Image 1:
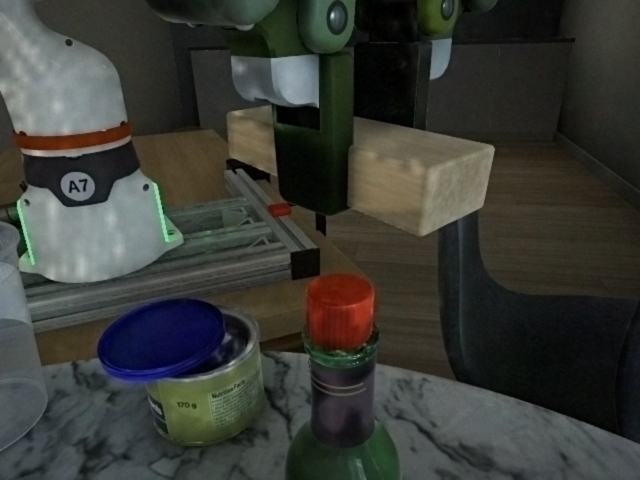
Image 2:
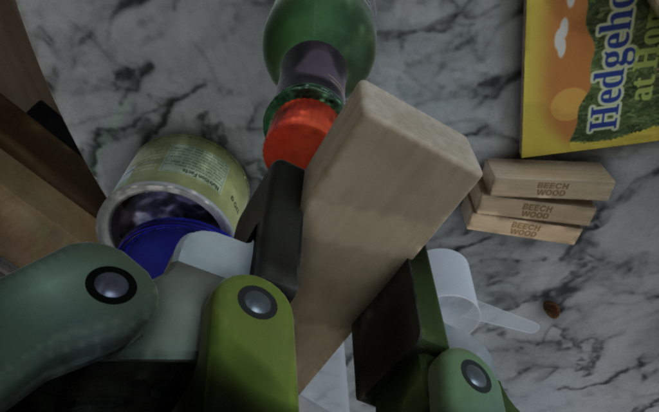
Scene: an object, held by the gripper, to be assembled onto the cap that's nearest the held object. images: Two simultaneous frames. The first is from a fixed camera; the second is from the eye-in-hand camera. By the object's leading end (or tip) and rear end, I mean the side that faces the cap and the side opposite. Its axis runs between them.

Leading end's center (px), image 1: (340,182)
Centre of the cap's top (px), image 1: (340,288)
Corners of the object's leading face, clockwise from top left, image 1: (229,162), (290,147), (484,208), (422,240)
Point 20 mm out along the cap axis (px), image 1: (339,233)
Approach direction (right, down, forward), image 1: [0.03, 0.91, 0.42]
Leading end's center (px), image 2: (323,240)
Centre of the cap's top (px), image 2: (301,157)
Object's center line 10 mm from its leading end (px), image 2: (322,269)
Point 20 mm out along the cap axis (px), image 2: (295,198)
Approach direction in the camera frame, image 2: [0.04, -0.59, 0.80]
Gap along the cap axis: 39.6 mm
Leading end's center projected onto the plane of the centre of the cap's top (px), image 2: (329,150)
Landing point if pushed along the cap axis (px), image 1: (340,301)

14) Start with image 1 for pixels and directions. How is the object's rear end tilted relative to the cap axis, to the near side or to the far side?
Near side

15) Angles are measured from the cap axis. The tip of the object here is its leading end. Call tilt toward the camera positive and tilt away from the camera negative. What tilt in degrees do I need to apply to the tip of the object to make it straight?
+3°

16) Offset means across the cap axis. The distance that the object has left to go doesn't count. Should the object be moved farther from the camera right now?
Yes

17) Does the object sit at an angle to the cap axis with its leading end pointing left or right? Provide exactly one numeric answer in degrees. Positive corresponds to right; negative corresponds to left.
-1

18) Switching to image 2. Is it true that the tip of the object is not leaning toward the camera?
Yes
